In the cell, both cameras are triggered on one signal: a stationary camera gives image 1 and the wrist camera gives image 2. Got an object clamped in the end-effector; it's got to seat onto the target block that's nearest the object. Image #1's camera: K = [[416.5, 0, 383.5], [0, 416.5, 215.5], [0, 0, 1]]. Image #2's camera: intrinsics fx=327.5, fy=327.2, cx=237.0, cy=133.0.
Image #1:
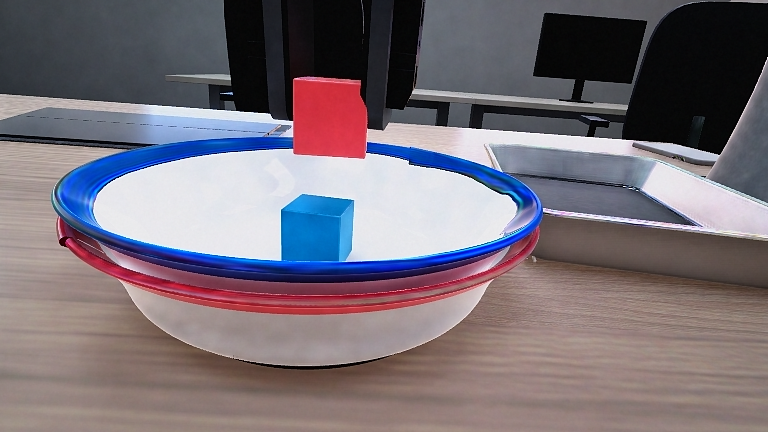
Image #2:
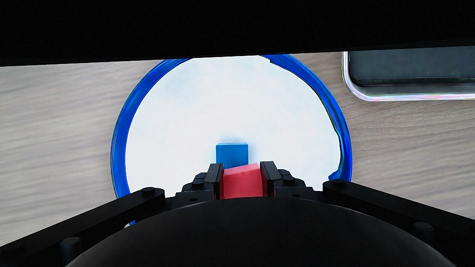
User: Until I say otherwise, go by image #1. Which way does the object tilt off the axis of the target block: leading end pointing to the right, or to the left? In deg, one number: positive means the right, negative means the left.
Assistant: 0.3

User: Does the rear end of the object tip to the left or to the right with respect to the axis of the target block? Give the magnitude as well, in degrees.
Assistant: left, 0.3°

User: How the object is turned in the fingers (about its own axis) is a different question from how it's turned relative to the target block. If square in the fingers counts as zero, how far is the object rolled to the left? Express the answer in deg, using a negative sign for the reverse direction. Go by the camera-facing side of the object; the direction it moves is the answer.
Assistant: -9.3

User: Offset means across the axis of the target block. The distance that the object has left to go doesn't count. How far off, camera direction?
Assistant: 11.7 mm too close to the camera.

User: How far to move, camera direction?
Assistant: 11.7 mm away from the camera.

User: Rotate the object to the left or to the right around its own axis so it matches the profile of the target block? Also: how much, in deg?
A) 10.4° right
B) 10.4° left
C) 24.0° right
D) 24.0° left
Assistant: B

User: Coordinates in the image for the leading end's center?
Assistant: (332, 150)

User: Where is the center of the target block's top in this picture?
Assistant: (319, 203)

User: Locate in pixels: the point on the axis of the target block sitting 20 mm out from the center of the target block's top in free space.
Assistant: (321, 146)

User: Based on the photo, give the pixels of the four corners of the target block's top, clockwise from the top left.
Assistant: (279, 209), (301, 192), (355, 199), (340, 216)

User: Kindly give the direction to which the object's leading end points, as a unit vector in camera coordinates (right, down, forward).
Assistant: [-0.07, 0.94, 0.34]

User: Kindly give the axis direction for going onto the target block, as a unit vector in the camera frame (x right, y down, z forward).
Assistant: [-0.07, 0.94, 0.33]

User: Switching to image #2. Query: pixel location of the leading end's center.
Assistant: (243, 183)

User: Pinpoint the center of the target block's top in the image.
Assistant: (232, 160)

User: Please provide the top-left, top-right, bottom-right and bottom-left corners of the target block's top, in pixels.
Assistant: (215, 144), (248, 144), (248, 176), (216, 177)

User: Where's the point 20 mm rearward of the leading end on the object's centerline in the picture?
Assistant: (243, 191)

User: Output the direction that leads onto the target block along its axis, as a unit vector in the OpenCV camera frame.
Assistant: [0.01, -0.04, 1.00]

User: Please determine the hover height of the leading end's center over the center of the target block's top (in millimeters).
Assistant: 21.0 mm

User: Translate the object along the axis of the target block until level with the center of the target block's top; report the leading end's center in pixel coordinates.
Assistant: (243, 176)

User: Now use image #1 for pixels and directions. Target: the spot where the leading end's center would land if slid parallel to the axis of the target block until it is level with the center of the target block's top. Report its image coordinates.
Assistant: (330, 215)

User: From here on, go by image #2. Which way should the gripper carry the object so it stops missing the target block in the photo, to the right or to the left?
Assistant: It should carry it to the left.
